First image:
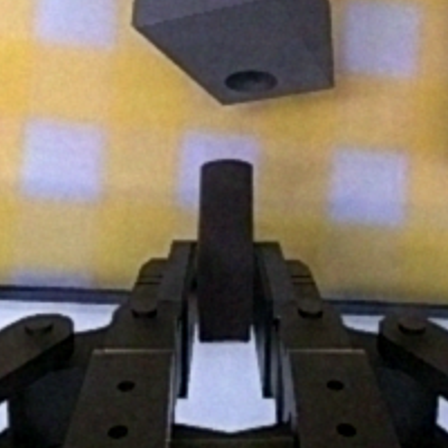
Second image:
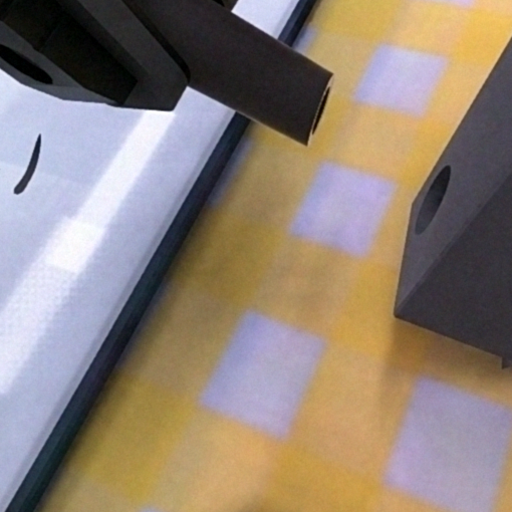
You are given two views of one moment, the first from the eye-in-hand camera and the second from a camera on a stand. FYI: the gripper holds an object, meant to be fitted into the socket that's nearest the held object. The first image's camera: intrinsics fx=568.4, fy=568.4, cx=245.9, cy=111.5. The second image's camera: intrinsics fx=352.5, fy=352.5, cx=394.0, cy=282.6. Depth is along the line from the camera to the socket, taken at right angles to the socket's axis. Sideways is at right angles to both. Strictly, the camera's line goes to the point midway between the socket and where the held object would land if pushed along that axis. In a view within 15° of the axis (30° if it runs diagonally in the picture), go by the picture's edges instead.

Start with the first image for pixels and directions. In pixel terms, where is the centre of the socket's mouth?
(251, 82)
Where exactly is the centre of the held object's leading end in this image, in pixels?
(226, 166)
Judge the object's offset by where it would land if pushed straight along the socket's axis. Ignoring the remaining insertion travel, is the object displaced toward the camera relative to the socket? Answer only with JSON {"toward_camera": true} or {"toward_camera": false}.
{"toward_camera": true}
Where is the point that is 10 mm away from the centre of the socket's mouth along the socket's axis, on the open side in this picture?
(250, 111)
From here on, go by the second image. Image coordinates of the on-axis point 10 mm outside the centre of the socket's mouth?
(390, 181)
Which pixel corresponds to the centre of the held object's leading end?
(322, 111)
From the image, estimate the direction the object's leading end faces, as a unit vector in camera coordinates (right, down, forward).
[0.88, 0.36, 0.31]
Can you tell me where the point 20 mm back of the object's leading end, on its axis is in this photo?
(221, 56)
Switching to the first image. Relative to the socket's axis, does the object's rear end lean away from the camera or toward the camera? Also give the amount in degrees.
5° toward
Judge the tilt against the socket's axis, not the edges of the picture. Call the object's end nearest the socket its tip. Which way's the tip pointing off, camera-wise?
Away from the camera.
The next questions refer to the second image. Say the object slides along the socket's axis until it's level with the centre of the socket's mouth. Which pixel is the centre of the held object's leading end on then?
(443, 170)
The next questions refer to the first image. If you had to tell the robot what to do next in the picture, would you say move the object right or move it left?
I'd say move it right.
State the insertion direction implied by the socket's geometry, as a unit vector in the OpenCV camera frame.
[0.01, -0.92, 0.39]
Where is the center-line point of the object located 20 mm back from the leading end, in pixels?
(225, 235)
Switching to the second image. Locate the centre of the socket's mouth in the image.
(432, 200)
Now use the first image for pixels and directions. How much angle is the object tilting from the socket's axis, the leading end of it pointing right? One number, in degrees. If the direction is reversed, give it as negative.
-1
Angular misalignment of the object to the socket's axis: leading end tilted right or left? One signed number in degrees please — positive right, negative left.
-1
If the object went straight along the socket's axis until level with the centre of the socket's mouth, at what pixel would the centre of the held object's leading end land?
(228, 79)
